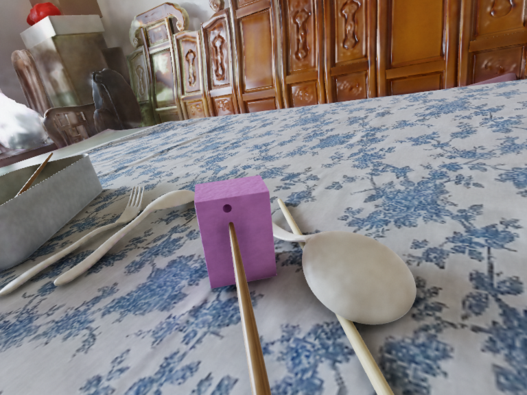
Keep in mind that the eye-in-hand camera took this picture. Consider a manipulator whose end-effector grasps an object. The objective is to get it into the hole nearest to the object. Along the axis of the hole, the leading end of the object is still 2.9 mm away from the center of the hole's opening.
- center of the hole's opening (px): (227,208)
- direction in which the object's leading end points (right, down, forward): [-0.19, -0.50, 0.85]
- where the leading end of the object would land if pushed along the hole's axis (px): (230,221)
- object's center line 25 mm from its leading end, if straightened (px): (235,245)
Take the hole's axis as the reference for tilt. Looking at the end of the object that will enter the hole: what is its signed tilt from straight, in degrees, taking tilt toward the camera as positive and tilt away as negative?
9°
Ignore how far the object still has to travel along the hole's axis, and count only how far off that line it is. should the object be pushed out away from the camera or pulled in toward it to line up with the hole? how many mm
pulled in toward the camera, 8 mm
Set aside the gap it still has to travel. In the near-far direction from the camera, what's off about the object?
It's too far from the camera.
